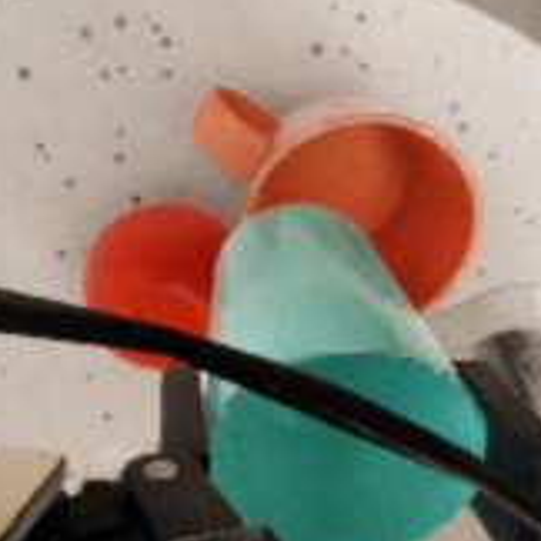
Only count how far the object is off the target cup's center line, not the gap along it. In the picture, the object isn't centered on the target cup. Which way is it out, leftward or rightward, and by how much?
Leftward, 17.3 mm

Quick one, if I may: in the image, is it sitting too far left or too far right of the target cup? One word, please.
left

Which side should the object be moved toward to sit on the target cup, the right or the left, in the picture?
right

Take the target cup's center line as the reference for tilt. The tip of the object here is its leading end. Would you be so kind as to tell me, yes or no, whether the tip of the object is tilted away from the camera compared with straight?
No

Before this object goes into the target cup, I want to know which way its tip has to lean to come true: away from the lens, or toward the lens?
Away from the lens
